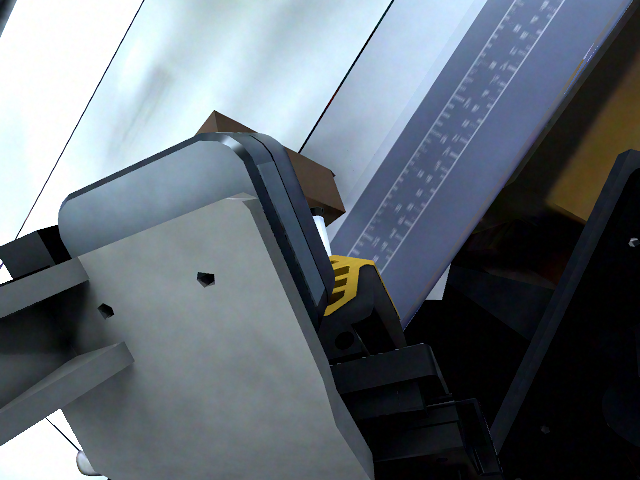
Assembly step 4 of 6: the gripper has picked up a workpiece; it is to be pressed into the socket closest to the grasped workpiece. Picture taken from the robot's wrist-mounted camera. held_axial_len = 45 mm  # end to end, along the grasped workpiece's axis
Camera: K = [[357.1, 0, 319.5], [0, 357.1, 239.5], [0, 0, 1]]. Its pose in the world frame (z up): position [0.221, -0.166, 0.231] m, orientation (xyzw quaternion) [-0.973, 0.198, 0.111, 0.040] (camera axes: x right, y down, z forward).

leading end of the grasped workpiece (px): (315, 220)
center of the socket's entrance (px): (313, 213)
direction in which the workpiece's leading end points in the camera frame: [-0.15, -0.86, 0.49]
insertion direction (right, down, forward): [-0.26, -0.84, 0.48]
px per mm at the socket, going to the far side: 1.0
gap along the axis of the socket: 7 mm
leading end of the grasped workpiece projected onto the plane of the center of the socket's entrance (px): (312, 208)
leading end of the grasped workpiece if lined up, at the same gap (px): (316, 224)

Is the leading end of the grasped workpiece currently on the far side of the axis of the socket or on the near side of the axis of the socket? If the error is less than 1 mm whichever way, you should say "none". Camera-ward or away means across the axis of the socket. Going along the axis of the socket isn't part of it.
near side

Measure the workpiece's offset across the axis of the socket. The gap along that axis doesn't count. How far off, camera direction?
4 mm too close to the camera.

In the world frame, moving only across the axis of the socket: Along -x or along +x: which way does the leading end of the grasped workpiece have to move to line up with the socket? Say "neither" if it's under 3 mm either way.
neither

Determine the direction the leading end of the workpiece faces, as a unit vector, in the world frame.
[0.10, 0.90, -0.41]

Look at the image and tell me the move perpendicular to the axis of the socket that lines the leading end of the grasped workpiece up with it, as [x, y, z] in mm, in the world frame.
[-1.1, -1.6, -4.0]

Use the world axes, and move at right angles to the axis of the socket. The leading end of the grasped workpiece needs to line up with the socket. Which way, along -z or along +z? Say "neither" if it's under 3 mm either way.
-z

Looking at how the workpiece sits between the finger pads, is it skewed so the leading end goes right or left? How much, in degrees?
Can't tell exactly from this view: probably between 8 degrees left and 27 degrees right. A closer look or another angle would help.
